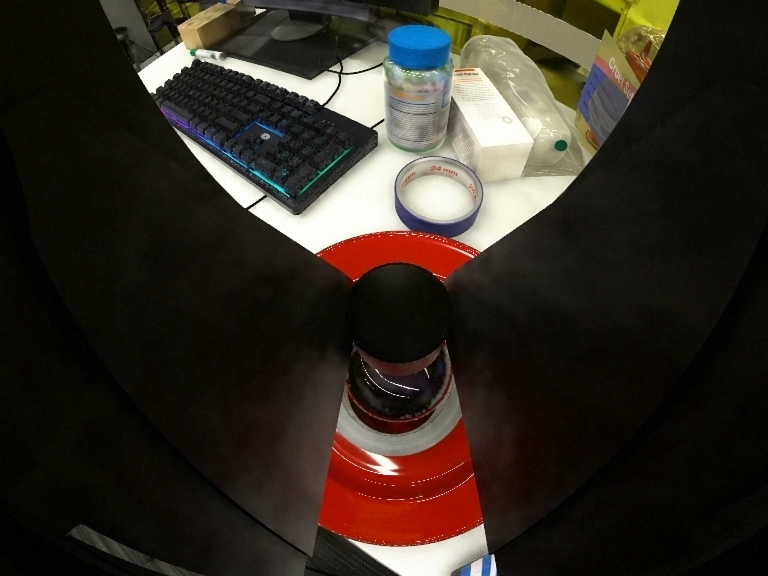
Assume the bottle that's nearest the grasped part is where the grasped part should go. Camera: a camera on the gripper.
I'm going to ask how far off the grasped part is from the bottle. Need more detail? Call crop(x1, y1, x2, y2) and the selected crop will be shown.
crop(300, 250, 480, 430)
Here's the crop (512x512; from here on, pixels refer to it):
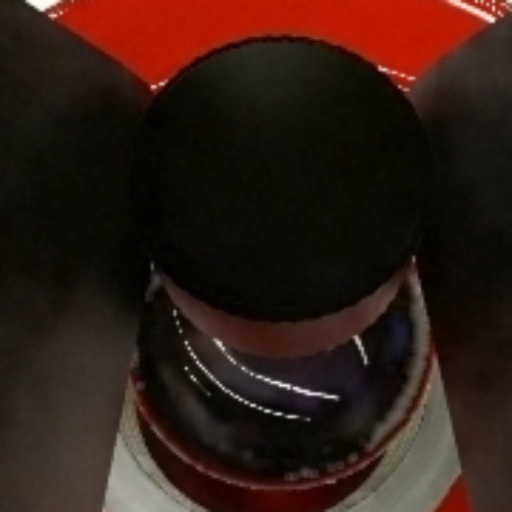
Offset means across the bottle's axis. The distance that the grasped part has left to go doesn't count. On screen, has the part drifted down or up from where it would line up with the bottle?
Down
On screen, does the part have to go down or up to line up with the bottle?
Up
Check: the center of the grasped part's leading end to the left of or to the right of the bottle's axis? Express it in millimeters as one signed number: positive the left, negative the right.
0.3
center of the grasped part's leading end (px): (282, 231)
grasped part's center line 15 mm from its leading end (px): (282, 185)
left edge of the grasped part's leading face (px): (152, 232)
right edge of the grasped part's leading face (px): (412, 228)
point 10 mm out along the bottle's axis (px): (281, 280)
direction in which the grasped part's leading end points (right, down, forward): [0.04, 0.39, 0.92]
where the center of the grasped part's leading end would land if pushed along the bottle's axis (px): (278, 313)
